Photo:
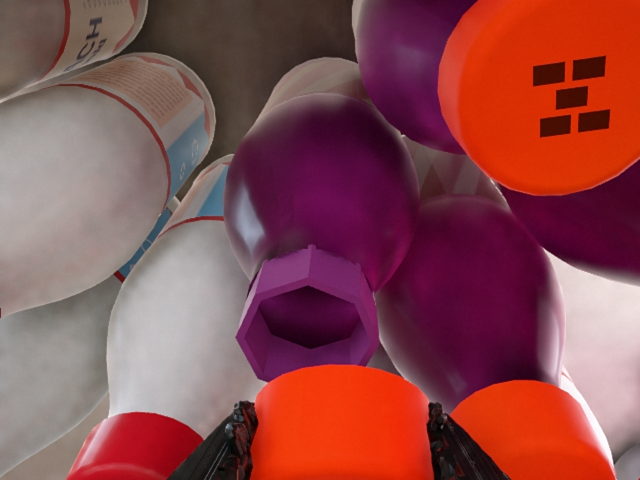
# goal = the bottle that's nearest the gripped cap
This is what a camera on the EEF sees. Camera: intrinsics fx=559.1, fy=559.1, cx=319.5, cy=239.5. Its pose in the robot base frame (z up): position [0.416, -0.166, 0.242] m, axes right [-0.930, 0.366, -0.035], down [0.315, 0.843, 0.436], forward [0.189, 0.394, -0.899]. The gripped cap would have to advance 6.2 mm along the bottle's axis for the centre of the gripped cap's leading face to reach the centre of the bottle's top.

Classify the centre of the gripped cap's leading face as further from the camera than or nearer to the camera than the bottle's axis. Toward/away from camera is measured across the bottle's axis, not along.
further
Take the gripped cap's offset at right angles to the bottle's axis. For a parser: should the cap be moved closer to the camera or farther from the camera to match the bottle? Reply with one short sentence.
It should be moved closer to the camera.
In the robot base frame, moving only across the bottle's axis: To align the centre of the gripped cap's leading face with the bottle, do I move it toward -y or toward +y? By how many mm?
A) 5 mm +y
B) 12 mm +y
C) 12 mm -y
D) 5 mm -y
C
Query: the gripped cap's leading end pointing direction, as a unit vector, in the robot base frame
[-0.12, -0.29, -0.95]
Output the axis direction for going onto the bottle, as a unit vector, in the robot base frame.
[0.00, 0.00, -1.00]
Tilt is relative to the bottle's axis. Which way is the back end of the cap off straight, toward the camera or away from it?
Away from the camera, by 18°.
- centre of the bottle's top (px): (307, 340)
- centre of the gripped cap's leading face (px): (341, 414)
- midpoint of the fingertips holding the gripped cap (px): (341, 434)
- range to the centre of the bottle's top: 9.8 cm
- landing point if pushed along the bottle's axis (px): (341, 389)
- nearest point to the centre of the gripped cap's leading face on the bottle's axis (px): (304, 362)
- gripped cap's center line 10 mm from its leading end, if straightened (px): (341, 460)
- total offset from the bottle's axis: 12 mm
